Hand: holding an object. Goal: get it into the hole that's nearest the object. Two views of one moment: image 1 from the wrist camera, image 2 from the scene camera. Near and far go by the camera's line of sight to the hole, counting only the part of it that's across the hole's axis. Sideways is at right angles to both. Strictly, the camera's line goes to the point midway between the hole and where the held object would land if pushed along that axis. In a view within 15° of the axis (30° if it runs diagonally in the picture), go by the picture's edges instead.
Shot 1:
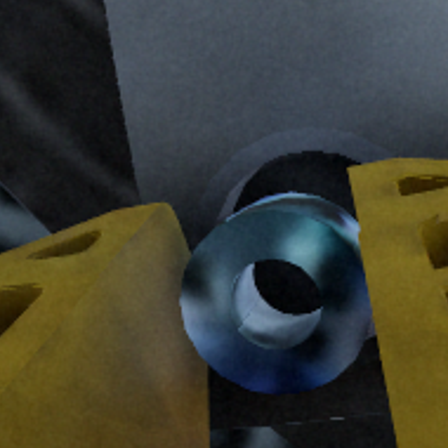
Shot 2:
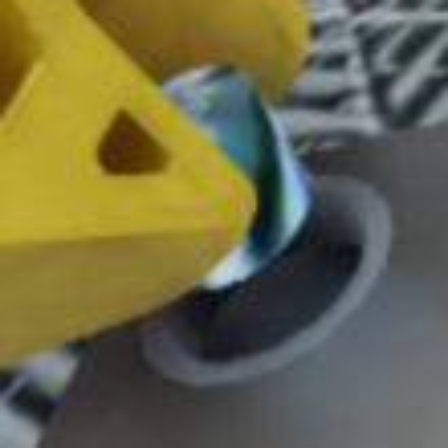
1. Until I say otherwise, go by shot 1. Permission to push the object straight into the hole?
Yes. It's lined up and straight, so slide it straight in.
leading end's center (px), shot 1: (295, 274)
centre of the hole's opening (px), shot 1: (313, 253)
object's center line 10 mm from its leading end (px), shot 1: (279, 296)
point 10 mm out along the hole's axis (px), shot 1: (298, 275)
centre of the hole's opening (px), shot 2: (259, 270)
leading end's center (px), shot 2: (232, 228)
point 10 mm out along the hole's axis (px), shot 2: (209, 195)
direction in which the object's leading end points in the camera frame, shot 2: [0.37, 0.70, 0.61]
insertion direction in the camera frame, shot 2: [0.38, 0.72, 0.58]
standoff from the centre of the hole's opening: 4.7 mm
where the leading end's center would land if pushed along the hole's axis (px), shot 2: (255, 261)
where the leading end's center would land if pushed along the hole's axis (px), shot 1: (302, 264)
